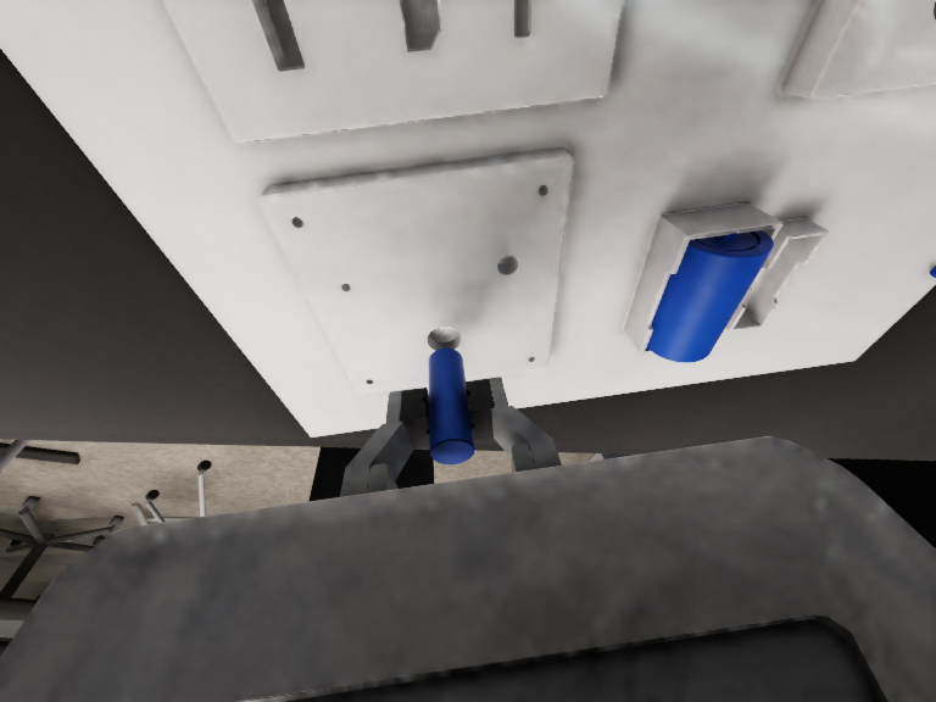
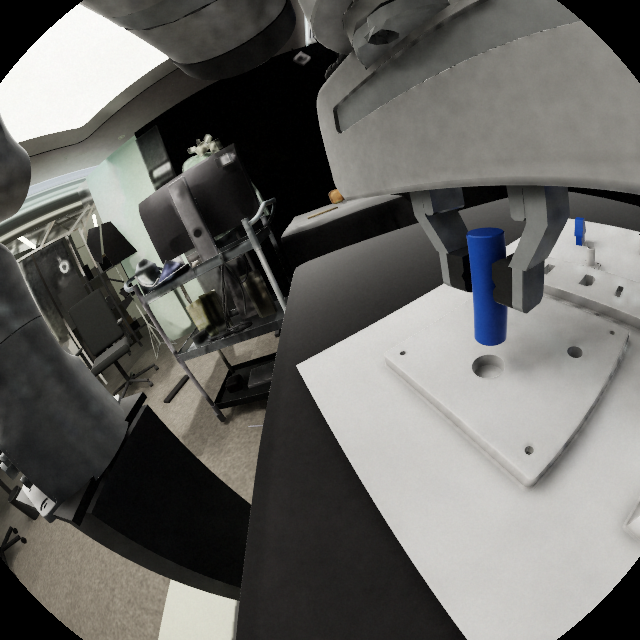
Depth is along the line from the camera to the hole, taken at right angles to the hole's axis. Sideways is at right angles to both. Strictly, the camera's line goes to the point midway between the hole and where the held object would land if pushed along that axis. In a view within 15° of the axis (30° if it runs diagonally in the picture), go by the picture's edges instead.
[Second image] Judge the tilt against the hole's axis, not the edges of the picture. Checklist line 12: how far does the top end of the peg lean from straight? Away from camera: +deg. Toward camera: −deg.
3.1°
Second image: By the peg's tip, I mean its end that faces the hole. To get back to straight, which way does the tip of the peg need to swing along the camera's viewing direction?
Away from the camera
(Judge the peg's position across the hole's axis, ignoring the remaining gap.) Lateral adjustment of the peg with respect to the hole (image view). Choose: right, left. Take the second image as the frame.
Left
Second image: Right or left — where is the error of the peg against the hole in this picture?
Right
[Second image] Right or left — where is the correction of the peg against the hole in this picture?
Left
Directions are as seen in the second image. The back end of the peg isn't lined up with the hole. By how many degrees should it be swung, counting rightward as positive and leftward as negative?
-2.5°
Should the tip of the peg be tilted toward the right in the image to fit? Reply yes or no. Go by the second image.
yes
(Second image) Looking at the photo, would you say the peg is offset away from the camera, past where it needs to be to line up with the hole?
Yes
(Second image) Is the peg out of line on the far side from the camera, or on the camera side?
On the far side from the camera, 1.8 mm.
